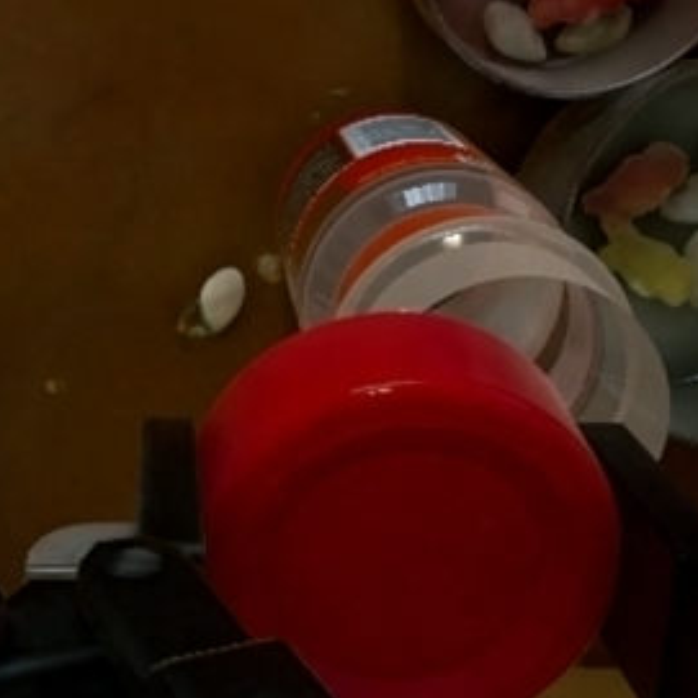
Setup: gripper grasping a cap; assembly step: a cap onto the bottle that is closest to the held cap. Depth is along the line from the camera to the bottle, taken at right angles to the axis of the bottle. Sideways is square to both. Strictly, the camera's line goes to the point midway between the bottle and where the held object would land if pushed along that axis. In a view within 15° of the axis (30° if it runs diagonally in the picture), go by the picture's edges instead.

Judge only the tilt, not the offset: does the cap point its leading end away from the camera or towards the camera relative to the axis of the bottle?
towards

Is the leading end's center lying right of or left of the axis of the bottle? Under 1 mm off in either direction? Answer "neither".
left

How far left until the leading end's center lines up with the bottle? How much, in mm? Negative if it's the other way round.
-20.8

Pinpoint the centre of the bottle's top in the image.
(486, 377)

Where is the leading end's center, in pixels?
(382, 491)

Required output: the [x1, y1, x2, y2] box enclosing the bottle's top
[335, 231, 637, 512]

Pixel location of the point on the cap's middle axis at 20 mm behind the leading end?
(408, 579)

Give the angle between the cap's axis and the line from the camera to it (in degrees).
32°

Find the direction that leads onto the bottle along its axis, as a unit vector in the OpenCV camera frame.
[-0.01, -0.30, 0.96]

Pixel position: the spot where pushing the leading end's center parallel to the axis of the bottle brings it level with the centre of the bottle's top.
(348, 391)
